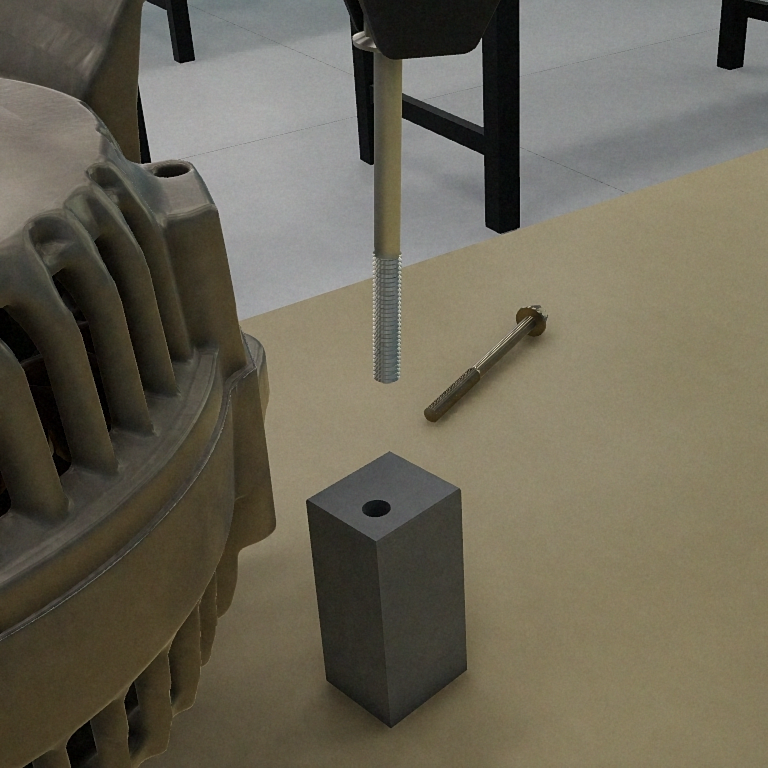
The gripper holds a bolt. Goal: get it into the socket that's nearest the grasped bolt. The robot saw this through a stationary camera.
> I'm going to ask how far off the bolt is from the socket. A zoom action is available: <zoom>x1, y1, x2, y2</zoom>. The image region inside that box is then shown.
<zoom>210, 240, 600, 630</zoom>
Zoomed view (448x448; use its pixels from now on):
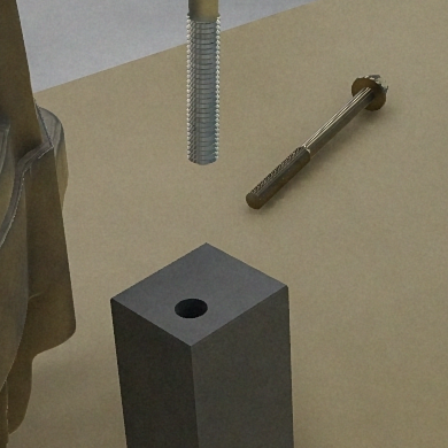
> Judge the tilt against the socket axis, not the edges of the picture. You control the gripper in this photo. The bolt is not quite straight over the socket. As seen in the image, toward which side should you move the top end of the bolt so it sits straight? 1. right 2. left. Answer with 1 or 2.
2
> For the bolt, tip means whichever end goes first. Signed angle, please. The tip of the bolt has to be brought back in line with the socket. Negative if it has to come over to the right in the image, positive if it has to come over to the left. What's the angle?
-4°
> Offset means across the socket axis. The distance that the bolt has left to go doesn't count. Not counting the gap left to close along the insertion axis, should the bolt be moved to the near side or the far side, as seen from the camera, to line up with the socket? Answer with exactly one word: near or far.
far
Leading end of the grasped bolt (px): (202, 159)
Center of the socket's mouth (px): (191, 308)
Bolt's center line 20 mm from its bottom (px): (203, 41)
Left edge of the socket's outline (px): (174, 309)
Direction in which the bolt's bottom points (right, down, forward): [0.00, 0.85, 0.53]
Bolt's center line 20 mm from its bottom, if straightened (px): (194, 40)
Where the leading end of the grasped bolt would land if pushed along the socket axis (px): (213, 315)
